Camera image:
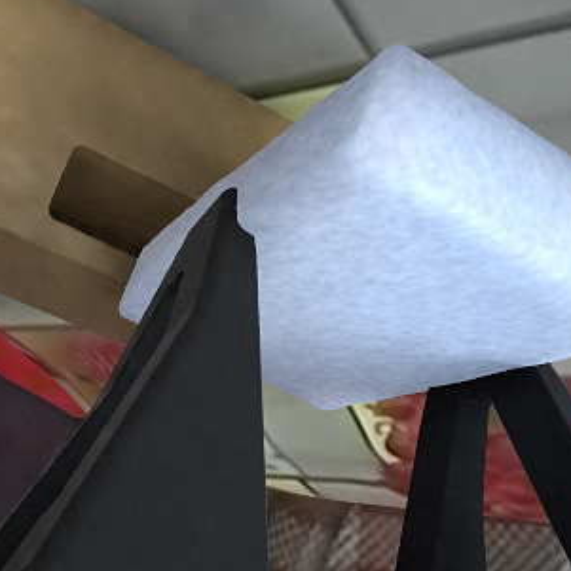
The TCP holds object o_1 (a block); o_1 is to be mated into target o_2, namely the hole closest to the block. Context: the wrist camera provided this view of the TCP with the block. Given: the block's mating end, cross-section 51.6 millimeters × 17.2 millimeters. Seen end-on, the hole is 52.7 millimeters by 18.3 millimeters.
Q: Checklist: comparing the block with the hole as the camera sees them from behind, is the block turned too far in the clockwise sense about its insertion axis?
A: Yes
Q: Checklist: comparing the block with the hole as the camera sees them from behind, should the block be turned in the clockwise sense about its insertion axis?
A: No
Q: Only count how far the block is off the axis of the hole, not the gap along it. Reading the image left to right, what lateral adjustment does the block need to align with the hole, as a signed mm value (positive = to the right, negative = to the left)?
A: -14.0 mm
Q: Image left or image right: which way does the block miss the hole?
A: Image right
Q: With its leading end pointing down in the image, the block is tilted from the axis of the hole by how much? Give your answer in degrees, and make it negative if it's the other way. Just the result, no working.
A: -1
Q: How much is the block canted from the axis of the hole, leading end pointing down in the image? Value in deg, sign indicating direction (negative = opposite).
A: -1
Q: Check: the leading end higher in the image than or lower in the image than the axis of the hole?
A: Lower
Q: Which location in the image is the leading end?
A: [235, 331]
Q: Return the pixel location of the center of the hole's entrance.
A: [175, 231]
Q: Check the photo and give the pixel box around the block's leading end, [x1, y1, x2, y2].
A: [112, 244, 344, 415]
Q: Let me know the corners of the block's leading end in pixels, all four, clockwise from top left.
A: [142, 244], [344, 345], [325, 415], [112, 316]
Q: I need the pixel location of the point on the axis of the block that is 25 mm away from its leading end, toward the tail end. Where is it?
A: [292, 306]
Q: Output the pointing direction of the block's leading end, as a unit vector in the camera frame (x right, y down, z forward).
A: [-0.45, 0.31, 0.84]
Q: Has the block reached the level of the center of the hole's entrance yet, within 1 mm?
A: Yes
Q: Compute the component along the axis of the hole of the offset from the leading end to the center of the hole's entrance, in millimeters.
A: 0.9
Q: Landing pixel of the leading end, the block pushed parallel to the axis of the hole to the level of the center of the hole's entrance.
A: [233, 332]
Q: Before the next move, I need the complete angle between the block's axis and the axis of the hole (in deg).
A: 1
